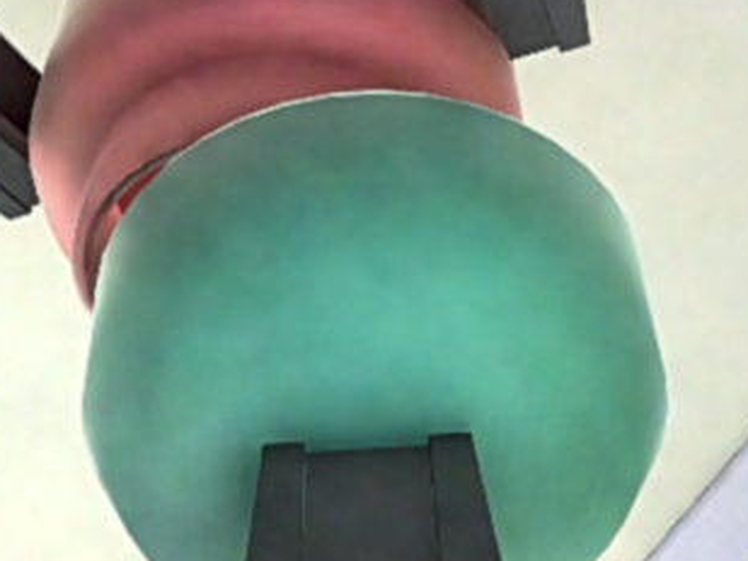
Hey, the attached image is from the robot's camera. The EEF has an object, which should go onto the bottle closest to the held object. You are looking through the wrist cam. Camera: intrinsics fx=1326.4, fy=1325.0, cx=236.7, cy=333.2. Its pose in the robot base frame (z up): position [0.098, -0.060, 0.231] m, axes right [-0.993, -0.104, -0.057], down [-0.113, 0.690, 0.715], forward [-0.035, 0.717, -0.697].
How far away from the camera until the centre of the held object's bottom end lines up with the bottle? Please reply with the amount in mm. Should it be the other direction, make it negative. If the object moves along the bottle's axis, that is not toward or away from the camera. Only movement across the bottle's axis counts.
3.0
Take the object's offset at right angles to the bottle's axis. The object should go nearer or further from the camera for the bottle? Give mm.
Further, 3.0 mm.
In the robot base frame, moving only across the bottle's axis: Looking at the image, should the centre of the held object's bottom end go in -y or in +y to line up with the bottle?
+y
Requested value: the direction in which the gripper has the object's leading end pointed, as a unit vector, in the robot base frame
[0.00, 0.07, -1.00]
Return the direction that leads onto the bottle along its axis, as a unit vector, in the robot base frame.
[0.00, 0.00, -1.00]
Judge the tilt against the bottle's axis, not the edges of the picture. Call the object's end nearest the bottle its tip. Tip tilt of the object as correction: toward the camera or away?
As correction, the tip should be tilted 4° toward the camera.
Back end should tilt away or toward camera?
away
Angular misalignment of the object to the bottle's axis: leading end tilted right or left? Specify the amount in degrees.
Left, 1°
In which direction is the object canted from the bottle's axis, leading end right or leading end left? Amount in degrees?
Left, 1°
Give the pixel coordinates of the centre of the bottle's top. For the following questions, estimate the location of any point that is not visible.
[267, 279]
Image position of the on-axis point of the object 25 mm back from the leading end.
[369, 434]
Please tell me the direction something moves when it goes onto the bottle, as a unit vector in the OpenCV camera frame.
[0.06, -0.72, 0.70]
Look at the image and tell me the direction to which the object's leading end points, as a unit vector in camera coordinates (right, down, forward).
[0.05, -0.67, 0.74]
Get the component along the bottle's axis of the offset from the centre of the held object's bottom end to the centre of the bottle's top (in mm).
8.0 mm
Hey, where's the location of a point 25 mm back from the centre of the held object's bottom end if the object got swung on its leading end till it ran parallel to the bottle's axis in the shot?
[366, 443]
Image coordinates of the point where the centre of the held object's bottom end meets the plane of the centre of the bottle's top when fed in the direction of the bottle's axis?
[363, 266]
